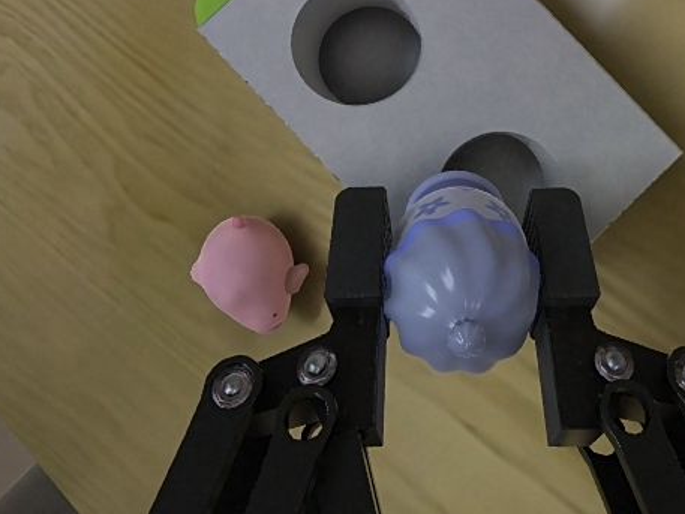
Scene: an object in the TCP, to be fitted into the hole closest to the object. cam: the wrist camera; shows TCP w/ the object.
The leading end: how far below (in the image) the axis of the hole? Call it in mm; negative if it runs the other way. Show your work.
Leading end at [456, 218], hole at [501, 196]
Gap along the axis ≈ 4.8 mm
Pushed straight in, it lands at [455, 215]
Its miss has a component of 18.7 px toward the bottom of the picture
Scale that way ≈ 4.92 px/mm
Offset = 18.7 / 4.92 = 3.8 mm
Answer: 3.8

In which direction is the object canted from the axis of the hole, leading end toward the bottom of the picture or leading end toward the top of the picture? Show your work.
Leading end at [456, 218]
30 mm back along its center line: [462, 297]
If it were straight, that would be at [460, 250]
The difference has a component of 48.8 px toward the bottom of the picture
At about 7.08 px/mm, that's 48.8 / 7.08 = 6.9 mm
Its tail end leans asin(6.9 / 30) = 13° that way, so its leading end points toward the top of the picture
Answer: up

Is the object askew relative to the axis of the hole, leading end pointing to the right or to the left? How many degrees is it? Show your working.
Leading end at [456, 218]
30 mm back along its center line: [462, 297]
If it were straight, that would be at [460, 250]
The difference has a component of 3.1 px to the right
At about 6.98 px/mm, that's 3.1 / 6.98 = 0.4 mm
Its tail end leans asin(0.4 / 30) = 1° that way, so its leading end points to the left
Answer: left, 1°
